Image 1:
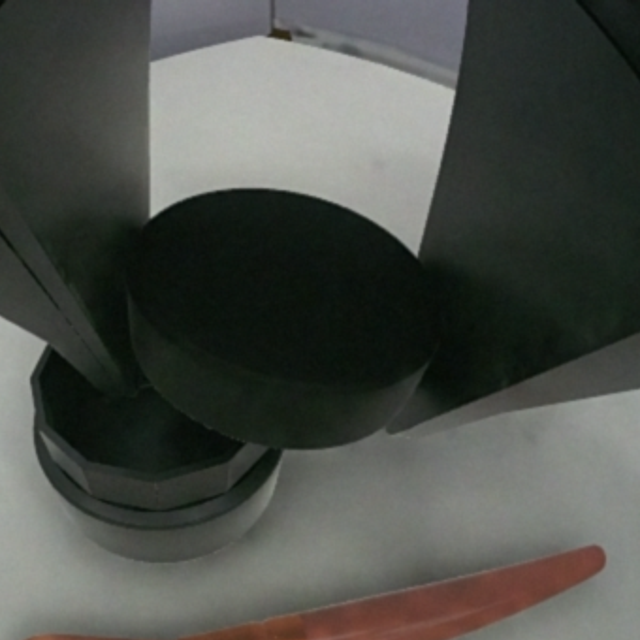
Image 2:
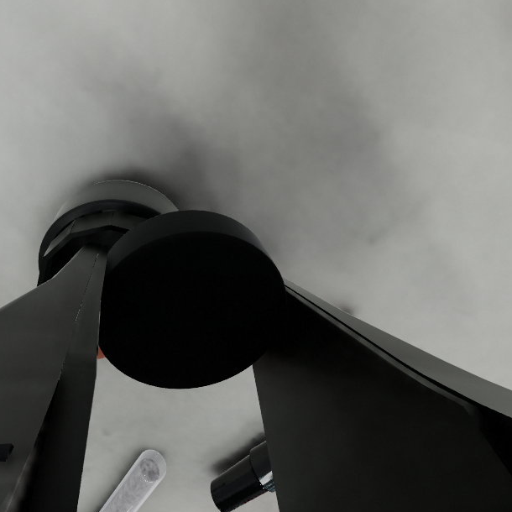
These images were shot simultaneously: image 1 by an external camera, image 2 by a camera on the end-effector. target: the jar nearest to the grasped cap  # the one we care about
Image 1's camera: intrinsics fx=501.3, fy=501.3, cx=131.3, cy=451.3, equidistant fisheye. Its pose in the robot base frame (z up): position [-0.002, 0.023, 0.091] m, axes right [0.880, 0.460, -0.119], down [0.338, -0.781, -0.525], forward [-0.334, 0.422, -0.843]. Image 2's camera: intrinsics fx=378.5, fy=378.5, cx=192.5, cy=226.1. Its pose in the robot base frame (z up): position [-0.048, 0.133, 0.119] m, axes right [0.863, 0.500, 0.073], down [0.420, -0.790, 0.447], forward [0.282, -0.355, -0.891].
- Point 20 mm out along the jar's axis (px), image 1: x=140, y=271
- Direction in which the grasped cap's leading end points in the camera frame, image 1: [0.05, 0.53, 0.84]
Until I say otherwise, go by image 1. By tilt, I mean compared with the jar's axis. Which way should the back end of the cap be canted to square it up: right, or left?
It should be canted left.
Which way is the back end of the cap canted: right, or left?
It's canted right.
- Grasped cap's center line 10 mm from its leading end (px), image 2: x=191, y=312
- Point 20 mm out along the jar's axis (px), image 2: x=102, y=342
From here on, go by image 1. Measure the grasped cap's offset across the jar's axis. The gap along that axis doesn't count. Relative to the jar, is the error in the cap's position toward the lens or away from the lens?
Away from the lens
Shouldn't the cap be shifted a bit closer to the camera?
Yes
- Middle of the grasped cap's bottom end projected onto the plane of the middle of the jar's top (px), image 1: x=274, y=345
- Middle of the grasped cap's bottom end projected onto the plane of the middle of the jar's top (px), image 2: x=185, y=280
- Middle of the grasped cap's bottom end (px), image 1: x=277, y=327
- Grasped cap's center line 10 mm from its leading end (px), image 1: x=287, y=278
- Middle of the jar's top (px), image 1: x=153, y=369
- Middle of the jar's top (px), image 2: x=112, y=291
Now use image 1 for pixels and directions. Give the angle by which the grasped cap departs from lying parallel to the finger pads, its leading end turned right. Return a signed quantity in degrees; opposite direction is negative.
-0.3
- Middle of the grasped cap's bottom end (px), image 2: x=186, y=289
